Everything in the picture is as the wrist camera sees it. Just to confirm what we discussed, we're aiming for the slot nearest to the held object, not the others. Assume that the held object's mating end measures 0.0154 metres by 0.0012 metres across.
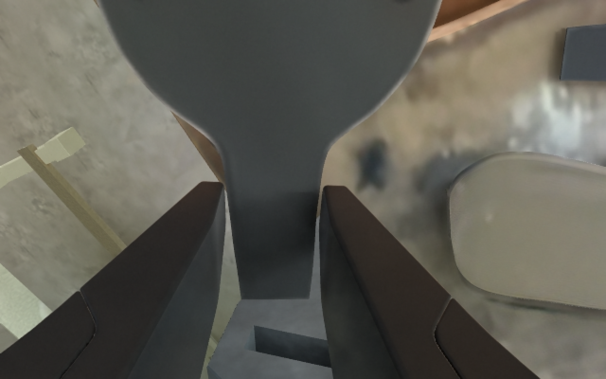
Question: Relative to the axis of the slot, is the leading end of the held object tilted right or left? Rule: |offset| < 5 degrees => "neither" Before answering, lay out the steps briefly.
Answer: Leading end at (275, 297)
50 mm back along its center line: (269, 68)
If it were straight, that would be at (264, 66)
The difference has a component of 5.1 px right
At about 6.59 px/mm, that's 5.1 / 6.59 = 0.8 mm
Its back end leans asin(0.8 / 50) = 1° that way, so its leading end points left
Answer: neither
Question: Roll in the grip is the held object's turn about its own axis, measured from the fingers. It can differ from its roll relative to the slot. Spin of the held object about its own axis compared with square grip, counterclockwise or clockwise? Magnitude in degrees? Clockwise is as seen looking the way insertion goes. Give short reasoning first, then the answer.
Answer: Across its leading end, its midline runs from (241, 297) to (309, 297)
Square in the fingers, that would run from (241, 297) to (309, 297)
So it's rolled about 0°
Answer: 0 degrees
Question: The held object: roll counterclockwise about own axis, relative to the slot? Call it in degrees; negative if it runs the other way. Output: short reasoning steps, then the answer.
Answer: Across its leading end, its midline runs from (241, 297) to (309, 297)
Matched to the slot, that would run from (243, 290) to (308, 304)
So it's rolled about 16° counterclockwise
Answer: 16
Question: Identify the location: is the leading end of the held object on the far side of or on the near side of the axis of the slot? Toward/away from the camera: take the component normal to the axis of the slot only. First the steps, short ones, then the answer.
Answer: Leading end at (275, 297), slot at (291, 345)
Gap along the axis ≈ 18.2 mm
Pushed straight in, it lands at (277, 353)
Its miss has a component of 6.5 px to the near side
Scale that way ≈ 3.57 px/mm
Offset = 6.5 / 3.57 = 1.8 mm
Answer: Near side
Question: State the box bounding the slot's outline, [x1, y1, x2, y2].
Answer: [243, 325, 339, 368]
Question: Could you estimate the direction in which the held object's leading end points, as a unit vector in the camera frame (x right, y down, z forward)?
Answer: [-0.02, 0.82, 0.57]
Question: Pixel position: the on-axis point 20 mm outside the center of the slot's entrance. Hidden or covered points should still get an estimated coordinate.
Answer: (290, 284)
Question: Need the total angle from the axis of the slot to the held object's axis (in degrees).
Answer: 1 degree
